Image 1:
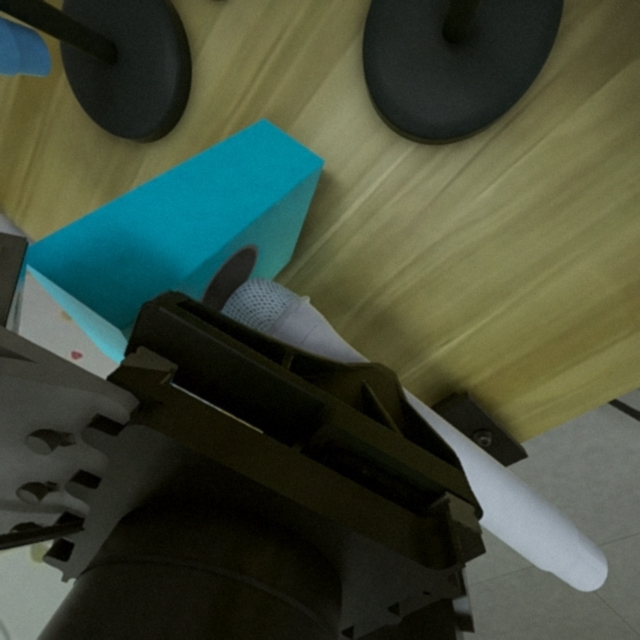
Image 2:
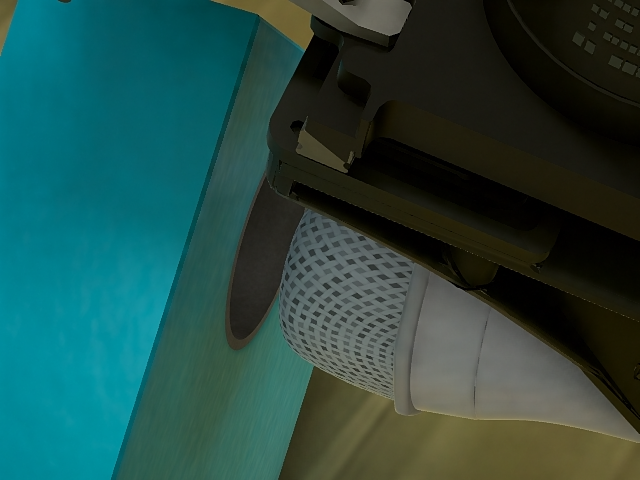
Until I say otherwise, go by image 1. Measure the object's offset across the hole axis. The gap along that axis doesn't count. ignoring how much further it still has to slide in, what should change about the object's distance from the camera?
make it closer
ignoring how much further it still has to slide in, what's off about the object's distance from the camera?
it's too far
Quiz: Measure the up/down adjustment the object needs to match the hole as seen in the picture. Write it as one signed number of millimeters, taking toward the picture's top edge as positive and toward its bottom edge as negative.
+5.0 mm
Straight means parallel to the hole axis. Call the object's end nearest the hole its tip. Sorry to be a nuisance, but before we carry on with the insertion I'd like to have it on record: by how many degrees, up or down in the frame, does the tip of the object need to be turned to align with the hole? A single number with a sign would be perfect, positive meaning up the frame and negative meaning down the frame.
-2°
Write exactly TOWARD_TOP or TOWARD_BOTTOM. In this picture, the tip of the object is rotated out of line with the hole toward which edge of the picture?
TOWARD_TOP
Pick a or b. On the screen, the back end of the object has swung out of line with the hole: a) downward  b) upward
a
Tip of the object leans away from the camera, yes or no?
Yes
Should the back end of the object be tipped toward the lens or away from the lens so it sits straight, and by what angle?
Away from the lens, 4°
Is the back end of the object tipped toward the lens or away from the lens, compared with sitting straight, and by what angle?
Toward the lens, 4°
